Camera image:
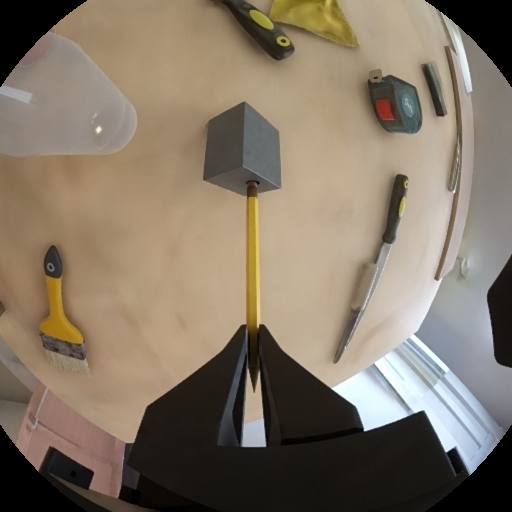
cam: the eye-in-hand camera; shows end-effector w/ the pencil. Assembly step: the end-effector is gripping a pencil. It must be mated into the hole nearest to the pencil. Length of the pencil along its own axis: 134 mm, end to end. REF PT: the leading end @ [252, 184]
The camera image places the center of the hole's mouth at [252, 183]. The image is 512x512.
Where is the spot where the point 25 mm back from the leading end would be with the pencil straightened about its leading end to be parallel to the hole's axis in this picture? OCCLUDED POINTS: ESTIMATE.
[251, 217]
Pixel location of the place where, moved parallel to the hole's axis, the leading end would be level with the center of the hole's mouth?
[252, 182]
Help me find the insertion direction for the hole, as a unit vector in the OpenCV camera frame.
[0.00, -1.00, 0.04]
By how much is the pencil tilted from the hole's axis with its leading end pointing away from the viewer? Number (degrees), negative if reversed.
18
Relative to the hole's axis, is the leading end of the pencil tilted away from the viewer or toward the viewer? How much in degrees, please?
away, 18 deg
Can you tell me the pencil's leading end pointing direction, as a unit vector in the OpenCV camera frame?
[-0.01, -0.94, 0.34]
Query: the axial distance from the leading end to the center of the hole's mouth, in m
0.0011 m
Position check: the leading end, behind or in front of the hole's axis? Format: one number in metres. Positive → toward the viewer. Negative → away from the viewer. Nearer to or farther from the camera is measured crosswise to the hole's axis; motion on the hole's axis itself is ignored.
0.0009
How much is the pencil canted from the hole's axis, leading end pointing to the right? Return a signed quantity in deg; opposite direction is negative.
-1
